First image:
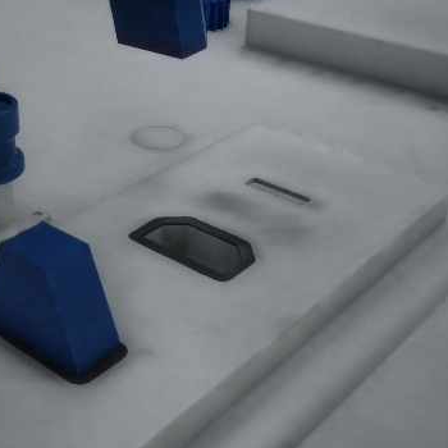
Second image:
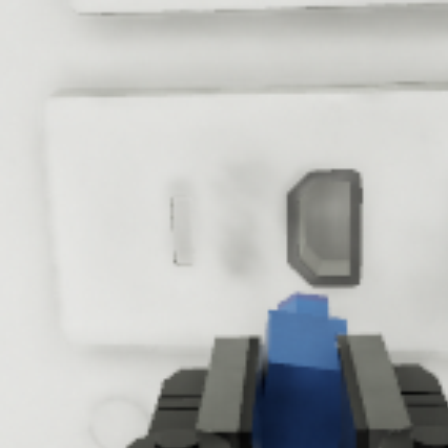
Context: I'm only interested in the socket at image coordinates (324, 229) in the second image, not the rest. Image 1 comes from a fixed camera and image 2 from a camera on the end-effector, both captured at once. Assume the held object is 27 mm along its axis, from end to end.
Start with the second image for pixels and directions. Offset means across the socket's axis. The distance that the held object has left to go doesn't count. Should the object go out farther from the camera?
No
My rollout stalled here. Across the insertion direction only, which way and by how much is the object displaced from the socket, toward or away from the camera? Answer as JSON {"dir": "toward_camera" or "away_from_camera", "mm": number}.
{"dir": "away_from_camera", "mm": 10.6}
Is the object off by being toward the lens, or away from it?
Away from the lens, 10.6 mm.
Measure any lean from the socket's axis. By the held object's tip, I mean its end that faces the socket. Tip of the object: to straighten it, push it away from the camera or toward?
Away
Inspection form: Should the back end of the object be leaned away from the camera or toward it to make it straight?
The back end should be leaned 6° toward the camera.
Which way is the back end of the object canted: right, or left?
It's canted right.
